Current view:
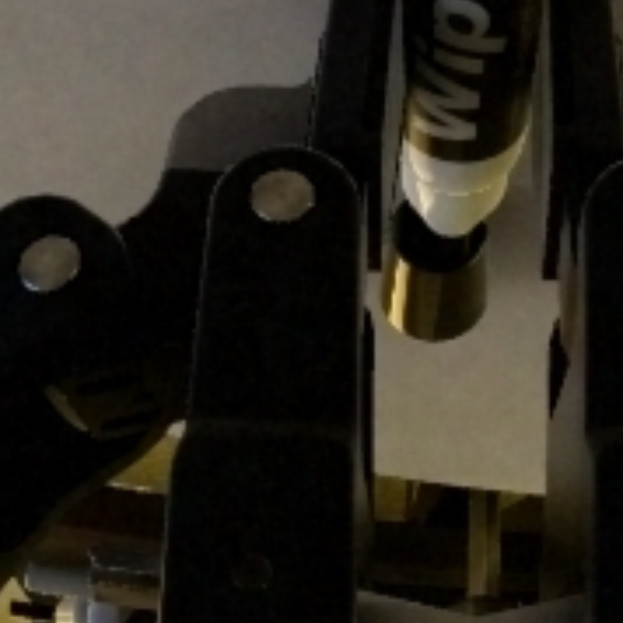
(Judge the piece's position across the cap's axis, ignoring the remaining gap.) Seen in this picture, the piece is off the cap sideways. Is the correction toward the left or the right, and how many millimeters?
Toward the left, 1.6 mm
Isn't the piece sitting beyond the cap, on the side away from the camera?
No
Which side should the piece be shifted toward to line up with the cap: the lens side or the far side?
the far side
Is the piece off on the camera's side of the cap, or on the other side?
the camera's side
